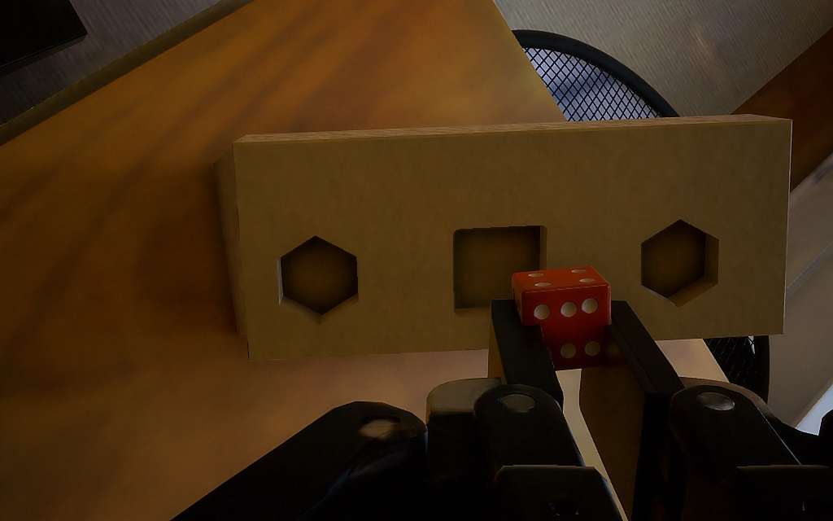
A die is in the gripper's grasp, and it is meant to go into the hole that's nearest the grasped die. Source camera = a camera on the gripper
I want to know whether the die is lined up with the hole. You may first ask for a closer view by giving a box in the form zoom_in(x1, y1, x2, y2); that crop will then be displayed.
zoom_in(390, 170, 620, 400)
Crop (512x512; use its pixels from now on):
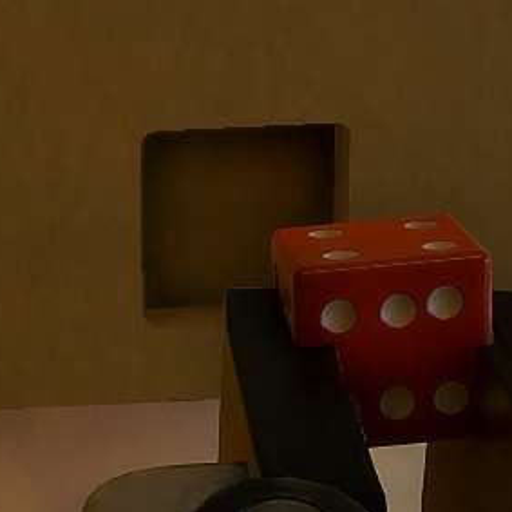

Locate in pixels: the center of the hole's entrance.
(245,227)

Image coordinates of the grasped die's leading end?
(363,306)

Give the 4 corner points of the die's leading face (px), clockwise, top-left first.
(265,228), (451,210), (459,383), (276,401)

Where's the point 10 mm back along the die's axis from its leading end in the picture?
(389,338)

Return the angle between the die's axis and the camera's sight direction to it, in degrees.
18°

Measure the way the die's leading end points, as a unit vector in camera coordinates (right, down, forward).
[-0.05, -0.19, 0.98]

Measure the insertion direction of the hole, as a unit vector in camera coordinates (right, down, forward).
[-0.05, -0.20, 0.98]

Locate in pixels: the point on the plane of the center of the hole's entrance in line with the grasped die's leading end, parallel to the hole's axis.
(289,207)

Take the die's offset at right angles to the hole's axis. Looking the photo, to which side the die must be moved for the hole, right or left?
Left

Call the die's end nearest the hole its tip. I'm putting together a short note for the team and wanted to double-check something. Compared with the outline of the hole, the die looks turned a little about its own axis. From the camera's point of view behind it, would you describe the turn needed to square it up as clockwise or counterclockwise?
Clockwise

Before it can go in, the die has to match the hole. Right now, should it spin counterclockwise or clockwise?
clockwise

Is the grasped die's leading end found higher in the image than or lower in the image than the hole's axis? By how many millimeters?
higher, 1.9 mm

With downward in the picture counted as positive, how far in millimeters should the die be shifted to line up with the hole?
+1.9 mm

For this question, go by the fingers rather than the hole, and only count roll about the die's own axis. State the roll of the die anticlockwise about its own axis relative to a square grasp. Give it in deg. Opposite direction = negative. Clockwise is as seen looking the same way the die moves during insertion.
5
